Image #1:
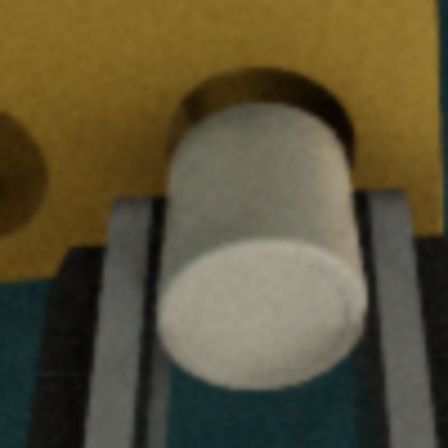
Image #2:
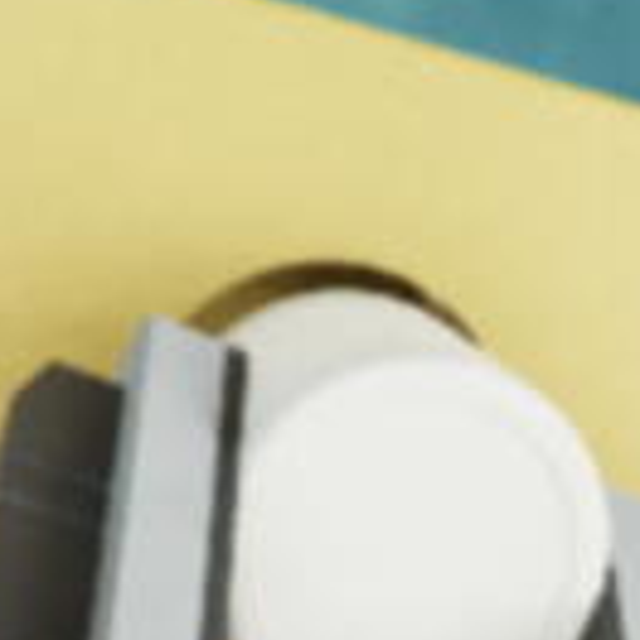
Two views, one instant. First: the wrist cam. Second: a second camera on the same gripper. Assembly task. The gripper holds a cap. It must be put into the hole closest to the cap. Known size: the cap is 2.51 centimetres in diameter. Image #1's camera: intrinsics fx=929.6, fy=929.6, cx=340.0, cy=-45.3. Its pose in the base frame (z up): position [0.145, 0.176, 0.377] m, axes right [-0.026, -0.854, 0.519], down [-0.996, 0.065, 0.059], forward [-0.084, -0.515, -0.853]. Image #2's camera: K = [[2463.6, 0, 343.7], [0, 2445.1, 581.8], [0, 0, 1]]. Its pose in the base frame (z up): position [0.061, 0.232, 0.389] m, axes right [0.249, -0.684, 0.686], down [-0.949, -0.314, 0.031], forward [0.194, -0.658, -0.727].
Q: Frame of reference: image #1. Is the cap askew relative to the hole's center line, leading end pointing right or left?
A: Left

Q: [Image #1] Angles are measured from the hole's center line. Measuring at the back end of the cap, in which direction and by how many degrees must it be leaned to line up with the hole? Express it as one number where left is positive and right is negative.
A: +4°
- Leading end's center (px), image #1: (258, 173)
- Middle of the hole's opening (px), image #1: (261, 147)
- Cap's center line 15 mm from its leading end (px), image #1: (261, 252)
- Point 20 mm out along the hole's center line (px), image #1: (253, 244)
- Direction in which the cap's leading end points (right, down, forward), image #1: [-0.10, -0.46, 0.88]
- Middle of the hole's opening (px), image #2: (322, 451)
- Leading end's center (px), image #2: (334, 463)
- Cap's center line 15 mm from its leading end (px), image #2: (379, 514)
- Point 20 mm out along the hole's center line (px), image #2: (363, 502)
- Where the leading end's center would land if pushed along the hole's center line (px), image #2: (323, 449)
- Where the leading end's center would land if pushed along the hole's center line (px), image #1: (261, 146)

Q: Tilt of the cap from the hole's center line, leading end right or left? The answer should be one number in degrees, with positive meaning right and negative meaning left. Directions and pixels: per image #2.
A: -3

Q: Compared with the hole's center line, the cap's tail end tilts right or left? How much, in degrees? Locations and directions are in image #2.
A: 3° right
